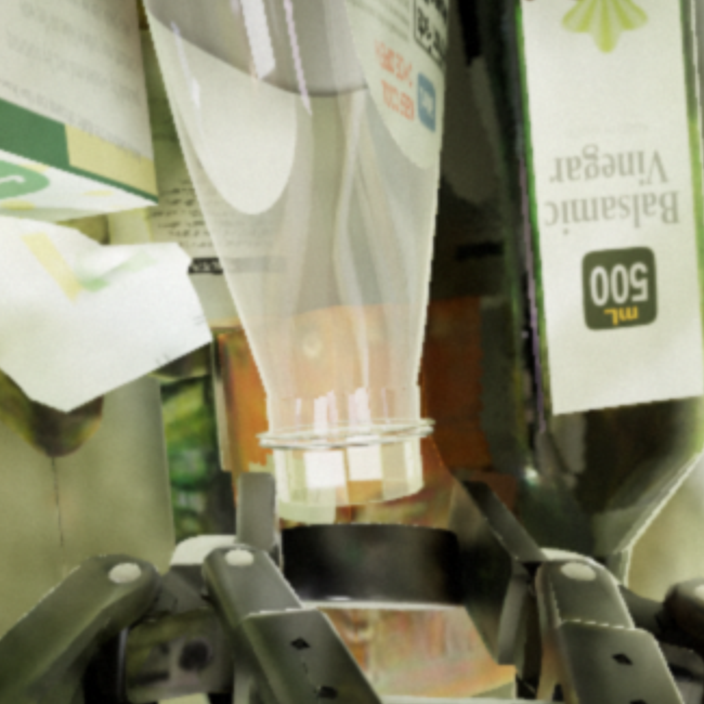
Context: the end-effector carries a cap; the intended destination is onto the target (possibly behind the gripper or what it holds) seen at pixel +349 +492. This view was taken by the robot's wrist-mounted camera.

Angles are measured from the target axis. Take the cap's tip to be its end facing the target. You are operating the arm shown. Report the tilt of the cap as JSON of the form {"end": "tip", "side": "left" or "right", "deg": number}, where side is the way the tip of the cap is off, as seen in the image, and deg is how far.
{"end": "tip", "side": "right", "deg": 3.1}
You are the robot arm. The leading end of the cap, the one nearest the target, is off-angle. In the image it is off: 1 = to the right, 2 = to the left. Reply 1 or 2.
1
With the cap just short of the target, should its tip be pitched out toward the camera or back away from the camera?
Out toward the camera
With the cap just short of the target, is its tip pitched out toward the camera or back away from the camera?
Back away from the camera
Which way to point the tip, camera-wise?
Toward the camera.
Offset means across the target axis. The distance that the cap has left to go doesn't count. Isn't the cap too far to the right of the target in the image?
Yes
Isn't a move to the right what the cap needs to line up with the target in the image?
No
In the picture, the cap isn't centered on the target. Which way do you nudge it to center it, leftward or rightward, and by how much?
Leftward, 2.6 mm
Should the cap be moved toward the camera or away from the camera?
away from the camera
